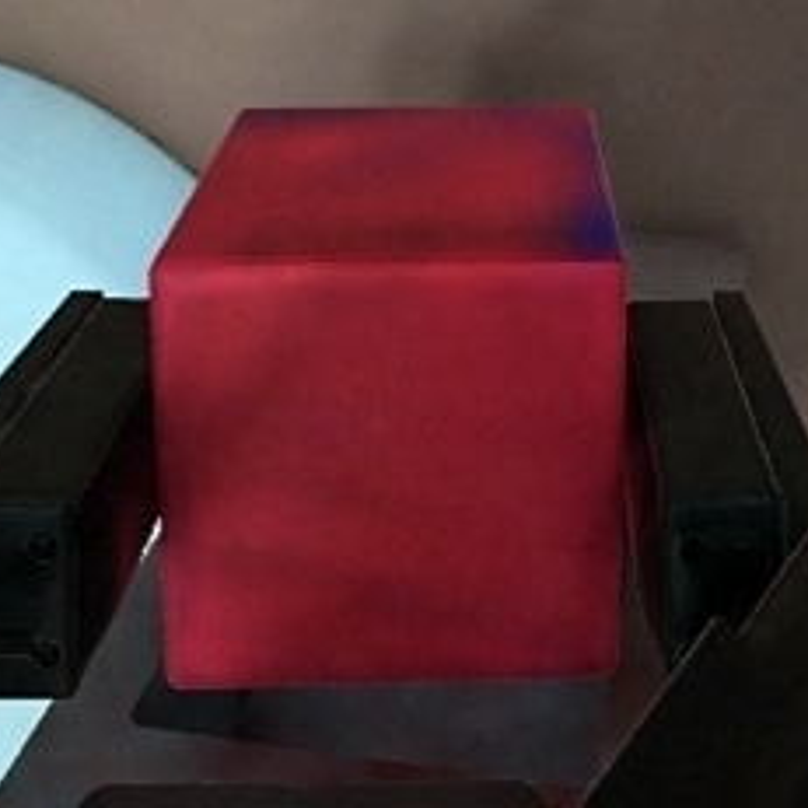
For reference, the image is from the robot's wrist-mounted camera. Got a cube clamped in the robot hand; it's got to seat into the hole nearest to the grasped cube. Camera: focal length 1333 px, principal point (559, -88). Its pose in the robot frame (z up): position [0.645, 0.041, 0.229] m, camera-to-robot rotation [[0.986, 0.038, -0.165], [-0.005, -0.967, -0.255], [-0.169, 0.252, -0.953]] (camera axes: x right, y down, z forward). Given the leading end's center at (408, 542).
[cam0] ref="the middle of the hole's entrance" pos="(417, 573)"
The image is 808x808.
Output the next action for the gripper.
Tilt the cube's rear end 5° towards the camera, pivoting on its leading end. Turn it 12° clockwise, as seen from its rear end. Then push it straight in.
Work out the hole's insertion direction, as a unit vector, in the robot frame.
[0.00, -1.00, 0.00]
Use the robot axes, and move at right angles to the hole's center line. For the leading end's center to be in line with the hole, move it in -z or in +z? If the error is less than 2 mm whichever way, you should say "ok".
ok
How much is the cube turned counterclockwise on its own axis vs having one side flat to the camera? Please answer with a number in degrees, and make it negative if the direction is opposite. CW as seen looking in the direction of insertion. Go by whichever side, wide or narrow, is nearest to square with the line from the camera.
-4
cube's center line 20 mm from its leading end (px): (406, 396)
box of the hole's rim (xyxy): [123, 423, 643, 789]
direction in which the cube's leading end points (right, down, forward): [-0.01, 0.98, 0.17]
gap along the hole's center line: 4.9 mm
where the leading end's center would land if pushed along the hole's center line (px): (409, 574)
